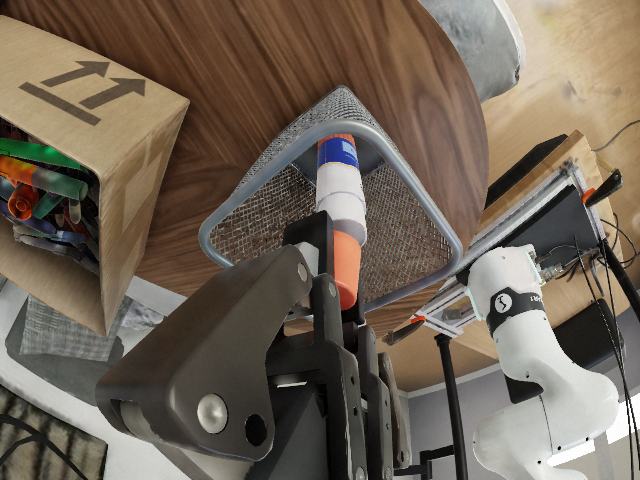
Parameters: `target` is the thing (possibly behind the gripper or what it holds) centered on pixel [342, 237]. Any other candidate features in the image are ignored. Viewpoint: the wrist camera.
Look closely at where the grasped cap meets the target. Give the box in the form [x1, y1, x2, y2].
[250, 160, 380, 290]
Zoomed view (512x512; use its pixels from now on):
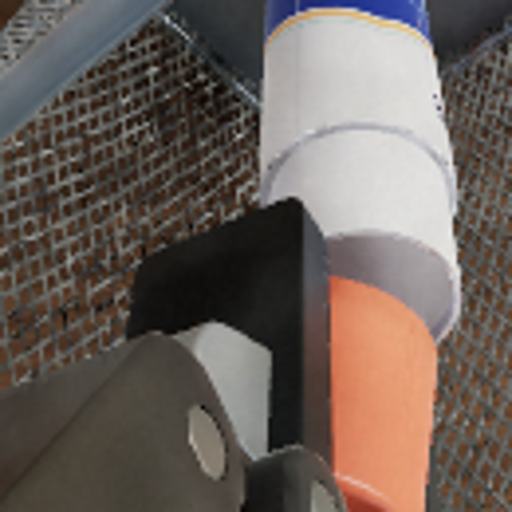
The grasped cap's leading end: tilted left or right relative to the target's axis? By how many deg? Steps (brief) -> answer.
Leading end at (322, 352)
10 mm back along its center line: (312, 420)
If it were straight, that would be at (324, 417)
The difference has a component of 12.2 px left
At about 9.0 px/mm, that's 12.2 / 9.0 = 1.4 mm
Its tail end leans asin(1.4 / 10) = 8° that way, so its leading end points right
Final answer: right, 8°
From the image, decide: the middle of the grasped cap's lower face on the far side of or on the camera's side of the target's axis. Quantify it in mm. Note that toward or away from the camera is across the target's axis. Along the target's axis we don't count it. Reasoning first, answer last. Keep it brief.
Leading end at (322, 352), target at (364, 304)
Gap along the axis ≈ 5.0 mm
Pushed straight on, it lands at (322, 322)
Its miss has a component of 15.9 px away from the camera
Scale that way ≈ 6.04 px/mm
Offset = 15.9 / 6.04 = 2.6 mm
Final answer: far side, 2.6 mm
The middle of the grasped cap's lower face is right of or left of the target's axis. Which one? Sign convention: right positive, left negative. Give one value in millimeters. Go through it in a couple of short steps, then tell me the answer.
Leading end at (322, 352), target at (364, 304)
Gap along the axis ≈ 5.0 mm
Pushed straight on, it lands at (322, 322)
Its miss has a component of 43.1 px left
Scale that way ≈ 8.41 px/mm
Offset = 43.1 / 8.41 = 5.1 mm
Final answer: -5.1
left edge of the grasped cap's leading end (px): (210, 344)
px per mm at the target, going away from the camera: 6.1
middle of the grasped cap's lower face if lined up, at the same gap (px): (366, 334)
